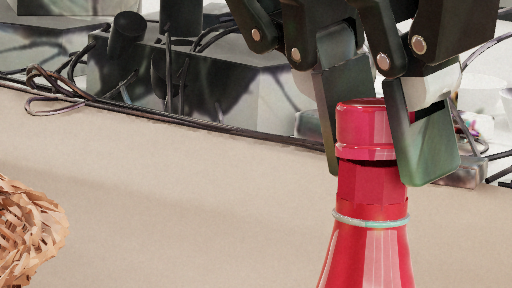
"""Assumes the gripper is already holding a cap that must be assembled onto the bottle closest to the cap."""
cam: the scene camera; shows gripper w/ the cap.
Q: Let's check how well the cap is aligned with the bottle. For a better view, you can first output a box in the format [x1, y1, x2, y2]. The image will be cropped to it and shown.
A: [310, 60, 450, 200]
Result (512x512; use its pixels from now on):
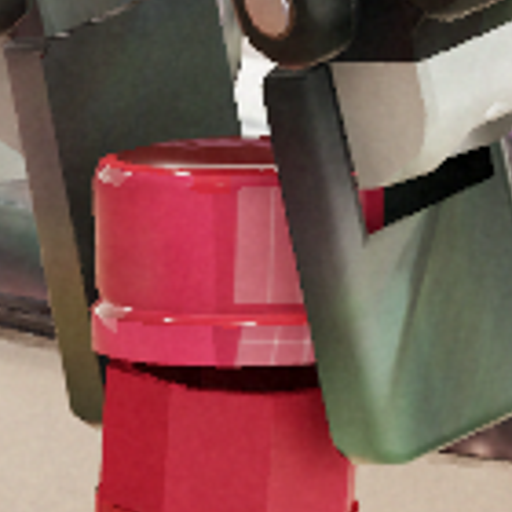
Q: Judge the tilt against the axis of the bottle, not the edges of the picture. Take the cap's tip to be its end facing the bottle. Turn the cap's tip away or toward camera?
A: away
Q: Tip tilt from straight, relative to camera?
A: 5° toward the camera.
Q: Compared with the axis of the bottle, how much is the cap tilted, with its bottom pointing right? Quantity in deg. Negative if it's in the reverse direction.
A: 5
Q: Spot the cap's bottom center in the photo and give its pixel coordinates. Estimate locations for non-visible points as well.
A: [254, 343]
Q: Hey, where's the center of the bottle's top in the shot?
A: [235, 365]
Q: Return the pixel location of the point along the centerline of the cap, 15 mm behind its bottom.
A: [250, 178]
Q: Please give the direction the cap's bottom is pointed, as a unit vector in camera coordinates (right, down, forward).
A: [0.03, 0.99, 0.13]
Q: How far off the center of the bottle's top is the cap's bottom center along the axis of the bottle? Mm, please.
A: 2 mm
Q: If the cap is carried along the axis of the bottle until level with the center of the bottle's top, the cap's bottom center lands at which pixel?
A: [252, 364]
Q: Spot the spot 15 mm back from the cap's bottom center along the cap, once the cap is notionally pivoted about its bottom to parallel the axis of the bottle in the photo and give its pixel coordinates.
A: [265, 181]
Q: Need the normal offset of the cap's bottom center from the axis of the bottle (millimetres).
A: 2 mm
